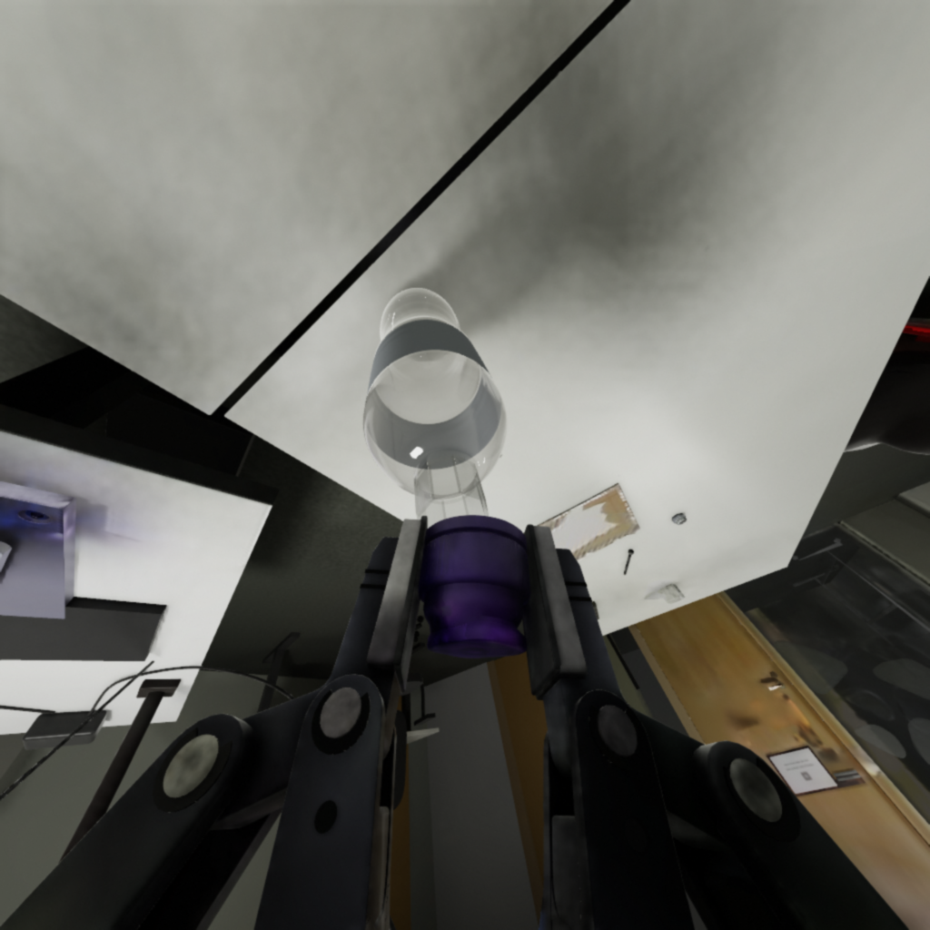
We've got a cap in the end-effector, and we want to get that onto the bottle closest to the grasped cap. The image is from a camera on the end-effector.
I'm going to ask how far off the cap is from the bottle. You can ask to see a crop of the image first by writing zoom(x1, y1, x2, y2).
zoom(340, 450, 610, 720)
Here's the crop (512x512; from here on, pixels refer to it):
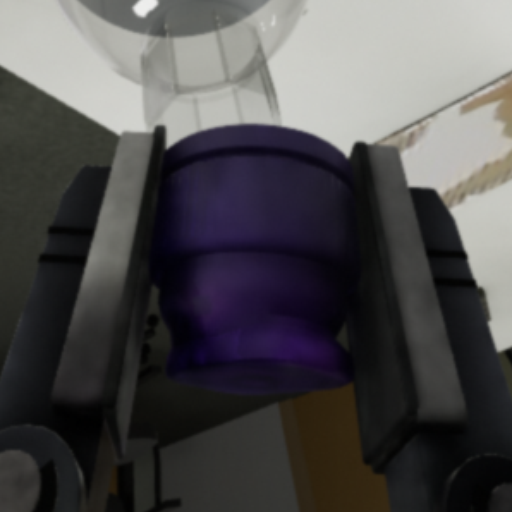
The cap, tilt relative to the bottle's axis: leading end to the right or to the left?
right
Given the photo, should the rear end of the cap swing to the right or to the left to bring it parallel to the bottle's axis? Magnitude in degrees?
13° right
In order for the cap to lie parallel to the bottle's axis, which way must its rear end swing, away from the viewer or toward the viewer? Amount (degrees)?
4° toward
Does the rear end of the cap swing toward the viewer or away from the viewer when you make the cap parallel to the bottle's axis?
toward
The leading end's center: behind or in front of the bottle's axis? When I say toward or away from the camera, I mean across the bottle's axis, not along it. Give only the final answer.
in front
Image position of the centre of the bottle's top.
(216, 126)
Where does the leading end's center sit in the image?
(255, 175)
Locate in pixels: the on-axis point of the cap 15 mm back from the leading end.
(253, 270)
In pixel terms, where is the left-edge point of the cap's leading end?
(158, 177)
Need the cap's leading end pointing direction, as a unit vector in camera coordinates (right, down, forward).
[0.04, -0.73, 0.68]
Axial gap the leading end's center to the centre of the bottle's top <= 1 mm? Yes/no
no
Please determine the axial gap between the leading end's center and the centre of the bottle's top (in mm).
15.1
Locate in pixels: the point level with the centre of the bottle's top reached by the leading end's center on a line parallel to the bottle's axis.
(239, 106)
